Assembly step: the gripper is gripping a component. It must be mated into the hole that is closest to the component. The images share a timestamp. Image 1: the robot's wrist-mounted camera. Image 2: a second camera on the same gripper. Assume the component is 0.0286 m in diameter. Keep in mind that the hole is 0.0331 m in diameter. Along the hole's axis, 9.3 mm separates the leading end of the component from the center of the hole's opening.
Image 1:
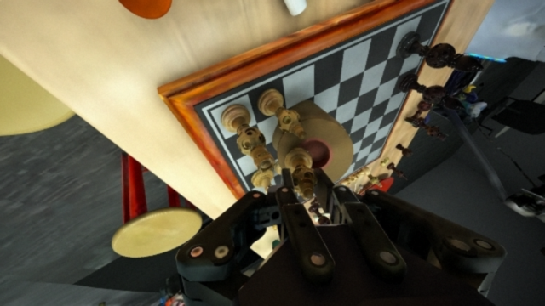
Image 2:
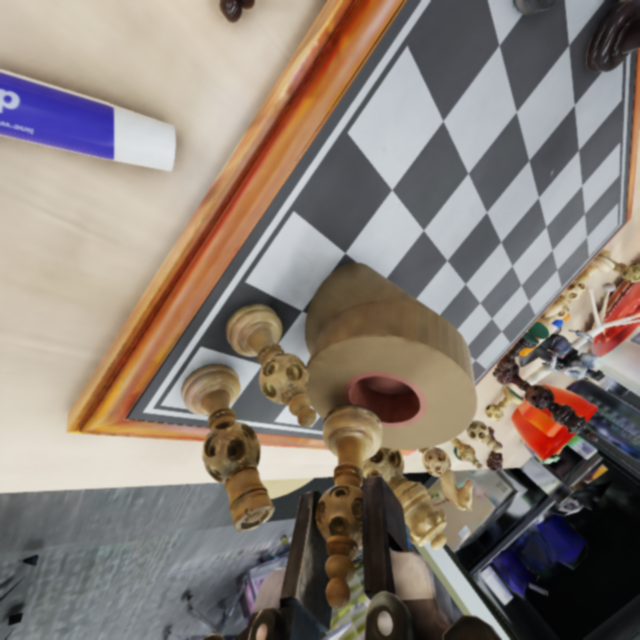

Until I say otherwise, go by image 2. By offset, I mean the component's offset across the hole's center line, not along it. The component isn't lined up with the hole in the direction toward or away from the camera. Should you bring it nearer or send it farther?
Nearer

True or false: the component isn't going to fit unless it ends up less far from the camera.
True

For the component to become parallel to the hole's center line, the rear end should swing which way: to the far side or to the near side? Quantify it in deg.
8 degrees to the far side

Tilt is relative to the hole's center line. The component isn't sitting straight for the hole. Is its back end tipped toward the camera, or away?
Toward

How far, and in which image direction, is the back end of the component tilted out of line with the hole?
6° to the right

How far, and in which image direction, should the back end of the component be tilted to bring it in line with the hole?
6° to the left

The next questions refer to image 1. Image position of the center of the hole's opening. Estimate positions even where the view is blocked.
(313, 155)

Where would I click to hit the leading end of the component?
(298, 160)

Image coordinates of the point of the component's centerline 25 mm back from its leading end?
(301, 169)

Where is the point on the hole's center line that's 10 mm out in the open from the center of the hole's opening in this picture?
(314, 158)

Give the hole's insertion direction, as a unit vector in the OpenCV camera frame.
[0.17, -0.38, 0.91]

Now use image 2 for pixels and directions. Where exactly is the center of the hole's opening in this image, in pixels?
(383, 401)

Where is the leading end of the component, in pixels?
(352, 425)

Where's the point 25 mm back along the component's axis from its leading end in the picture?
(348, 472)

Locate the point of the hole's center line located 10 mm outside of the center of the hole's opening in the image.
(381, 418)

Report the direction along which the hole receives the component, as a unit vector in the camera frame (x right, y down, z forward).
[0.26, -0.59, 0.76]

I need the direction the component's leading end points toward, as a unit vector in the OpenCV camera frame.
[0.16, -0.50, 0.85]

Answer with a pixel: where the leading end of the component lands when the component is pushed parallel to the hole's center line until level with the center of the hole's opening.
(356, 409)

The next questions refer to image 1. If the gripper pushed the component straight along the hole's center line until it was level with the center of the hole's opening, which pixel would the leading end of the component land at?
(298, 156)

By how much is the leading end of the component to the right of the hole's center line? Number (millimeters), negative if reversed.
-16.4

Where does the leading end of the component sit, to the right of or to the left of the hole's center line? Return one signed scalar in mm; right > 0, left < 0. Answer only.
-16.4
